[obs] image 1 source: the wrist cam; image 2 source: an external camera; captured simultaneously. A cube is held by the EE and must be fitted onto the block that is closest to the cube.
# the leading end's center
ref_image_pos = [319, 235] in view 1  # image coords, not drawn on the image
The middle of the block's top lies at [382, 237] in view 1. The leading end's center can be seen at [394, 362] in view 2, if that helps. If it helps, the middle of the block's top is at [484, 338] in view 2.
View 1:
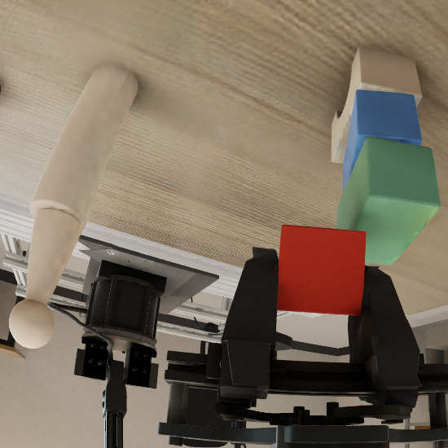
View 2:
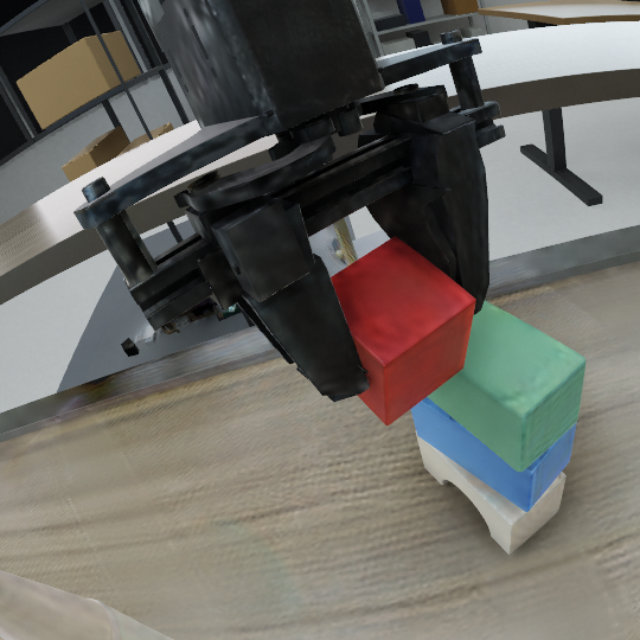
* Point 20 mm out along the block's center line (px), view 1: [384, 282]

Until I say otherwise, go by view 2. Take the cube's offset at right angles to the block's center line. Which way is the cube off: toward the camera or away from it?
Toward the camera, 10 mm.
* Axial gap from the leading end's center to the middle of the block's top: 6 mm

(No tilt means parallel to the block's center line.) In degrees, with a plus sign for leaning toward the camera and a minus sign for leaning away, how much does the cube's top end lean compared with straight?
+13°
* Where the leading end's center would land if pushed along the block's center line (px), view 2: [398, 377]
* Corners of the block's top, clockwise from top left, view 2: [391, 323], [453, 280], [588, 357], [523, 417]
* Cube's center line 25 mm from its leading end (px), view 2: [392, 305]

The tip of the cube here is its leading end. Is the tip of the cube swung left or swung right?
It's swung left.
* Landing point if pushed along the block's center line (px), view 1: [320, 221]

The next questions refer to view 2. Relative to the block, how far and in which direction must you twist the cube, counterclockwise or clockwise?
Twist it 2° clockwise.

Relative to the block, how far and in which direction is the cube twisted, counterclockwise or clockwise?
It's twisted 2° counterclockwise.
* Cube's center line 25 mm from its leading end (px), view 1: [315, 300]
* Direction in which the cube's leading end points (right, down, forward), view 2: [0.16, 0.52, 0.84]
